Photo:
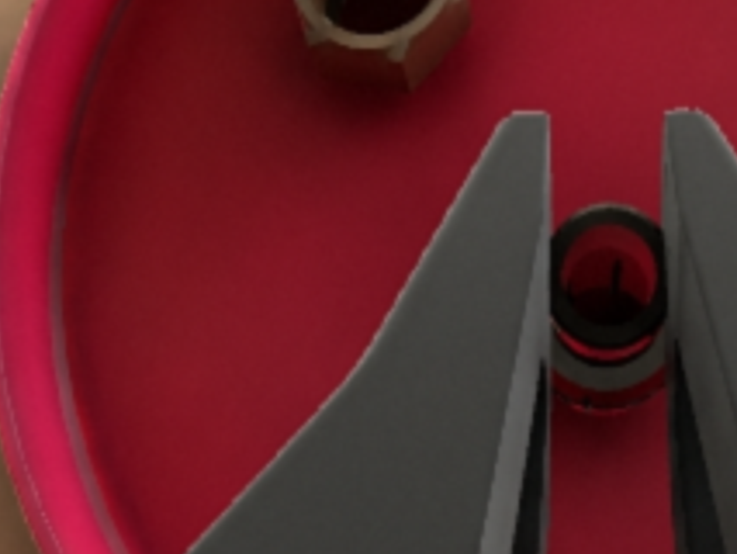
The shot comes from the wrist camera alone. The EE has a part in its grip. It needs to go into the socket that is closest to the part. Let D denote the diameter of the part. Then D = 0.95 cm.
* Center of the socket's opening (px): (606, 304)
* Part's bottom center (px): (607, 292)
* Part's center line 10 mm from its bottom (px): (608, 280)
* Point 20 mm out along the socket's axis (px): (610, 249)
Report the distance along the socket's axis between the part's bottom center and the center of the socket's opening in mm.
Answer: Hard to tell from nearly end-on: roughly 9 to 24 mm. A look from the side would help.
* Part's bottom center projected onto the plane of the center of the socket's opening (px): (605, 325)
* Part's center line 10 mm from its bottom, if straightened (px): (609, 263)
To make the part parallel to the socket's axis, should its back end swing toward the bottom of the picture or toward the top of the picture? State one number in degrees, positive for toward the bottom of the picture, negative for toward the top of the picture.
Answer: -7
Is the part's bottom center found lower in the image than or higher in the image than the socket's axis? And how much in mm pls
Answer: Lower, 2 mm
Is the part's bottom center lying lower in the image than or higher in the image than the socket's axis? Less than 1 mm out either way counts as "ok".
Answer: Lower
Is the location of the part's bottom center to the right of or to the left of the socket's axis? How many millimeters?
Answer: 0 mm
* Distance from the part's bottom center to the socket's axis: 2 mm
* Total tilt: 7 deg
